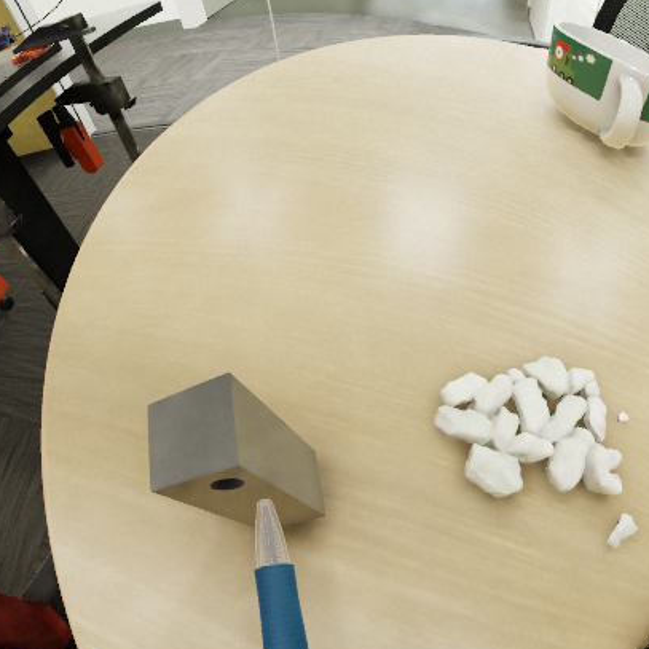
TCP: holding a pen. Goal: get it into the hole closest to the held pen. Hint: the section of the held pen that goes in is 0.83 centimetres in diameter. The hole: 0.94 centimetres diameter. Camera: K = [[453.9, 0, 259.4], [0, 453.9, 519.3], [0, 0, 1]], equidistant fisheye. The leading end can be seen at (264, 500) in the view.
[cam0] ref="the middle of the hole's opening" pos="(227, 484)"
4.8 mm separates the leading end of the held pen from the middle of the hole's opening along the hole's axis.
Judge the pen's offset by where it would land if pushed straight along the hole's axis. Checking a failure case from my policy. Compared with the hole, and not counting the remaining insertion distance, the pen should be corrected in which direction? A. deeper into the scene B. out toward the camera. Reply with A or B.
B
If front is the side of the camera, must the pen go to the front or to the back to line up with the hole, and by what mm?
To the front, 3.1 mm.
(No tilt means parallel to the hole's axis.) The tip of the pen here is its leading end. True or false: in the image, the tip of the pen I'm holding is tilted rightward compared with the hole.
False
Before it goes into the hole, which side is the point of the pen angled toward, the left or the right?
It's angled toward the left.
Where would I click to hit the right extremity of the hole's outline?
(244, 482)
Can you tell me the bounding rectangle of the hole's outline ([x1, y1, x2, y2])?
[210, 478, 244, 490]
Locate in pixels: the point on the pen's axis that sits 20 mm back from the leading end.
(275, 573)
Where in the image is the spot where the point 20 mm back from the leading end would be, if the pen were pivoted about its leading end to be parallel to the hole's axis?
(273, 573)
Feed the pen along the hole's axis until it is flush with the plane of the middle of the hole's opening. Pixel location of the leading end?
(262, 484)
